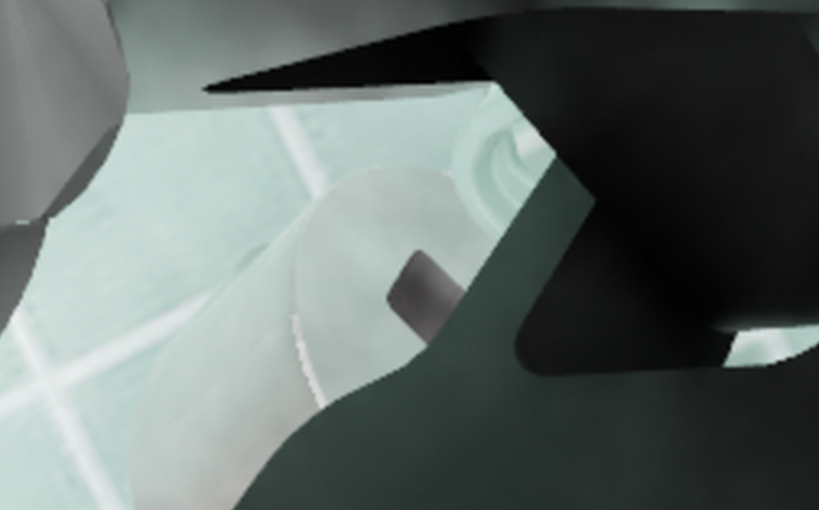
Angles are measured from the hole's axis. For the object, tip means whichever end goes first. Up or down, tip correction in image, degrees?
Down 25°
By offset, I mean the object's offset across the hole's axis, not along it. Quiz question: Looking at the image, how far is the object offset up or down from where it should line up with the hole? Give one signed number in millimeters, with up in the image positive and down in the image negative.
+13 mm
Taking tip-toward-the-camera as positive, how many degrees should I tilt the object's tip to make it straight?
8 degrees
